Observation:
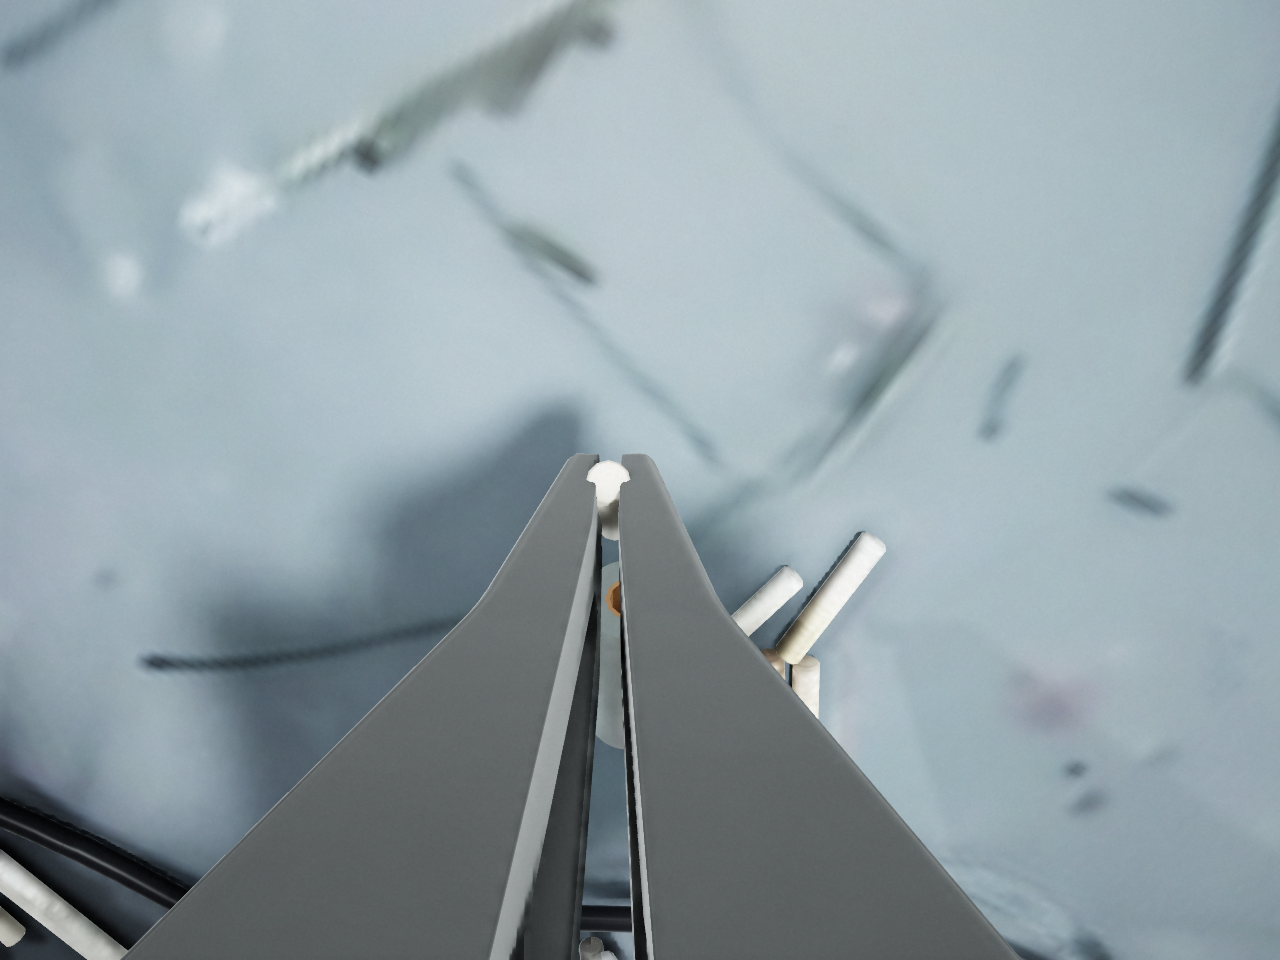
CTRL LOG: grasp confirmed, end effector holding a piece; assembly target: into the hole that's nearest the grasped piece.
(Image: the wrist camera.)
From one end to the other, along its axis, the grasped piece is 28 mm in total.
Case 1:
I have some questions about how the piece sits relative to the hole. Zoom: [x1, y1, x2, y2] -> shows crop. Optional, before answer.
[350, 280, 830, 760]
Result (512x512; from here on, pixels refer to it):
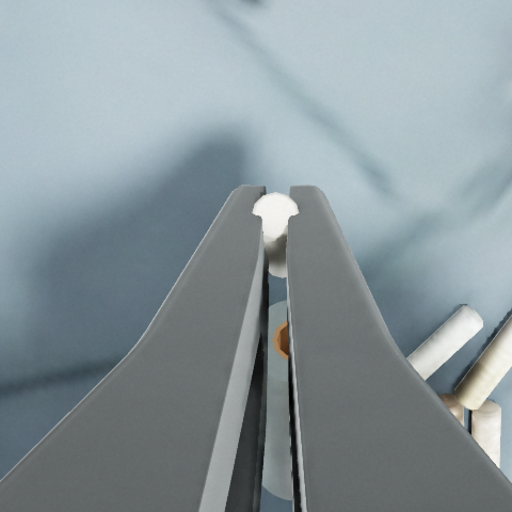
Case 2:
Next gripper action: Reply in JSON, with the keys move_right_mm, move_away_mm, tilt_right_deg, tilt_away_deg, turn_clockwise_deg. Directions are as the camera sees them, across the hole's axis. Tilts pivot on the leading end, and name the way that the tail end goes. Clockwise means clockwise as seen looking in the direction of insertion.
{"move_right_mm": 2.0, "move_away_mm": 2.8, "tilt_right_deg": 1, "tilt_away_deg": 27, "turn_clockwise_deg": 0}
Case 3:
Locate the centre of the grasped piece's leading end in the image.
[282, 259]
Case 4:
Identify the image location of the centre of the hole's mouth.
[298, 339]
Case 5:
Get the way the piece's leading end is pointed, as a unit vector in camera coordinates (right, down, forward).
[0.00, 0.19, 0.98]
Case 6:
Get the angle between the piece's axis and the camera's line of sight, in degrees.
9°
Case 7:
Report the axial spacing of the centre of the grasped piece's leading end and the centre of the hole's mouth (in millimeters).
23 mm
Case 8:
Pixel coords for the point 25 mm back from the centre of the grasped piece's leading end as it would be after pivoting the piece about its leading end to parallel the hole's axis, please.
[282, 116]
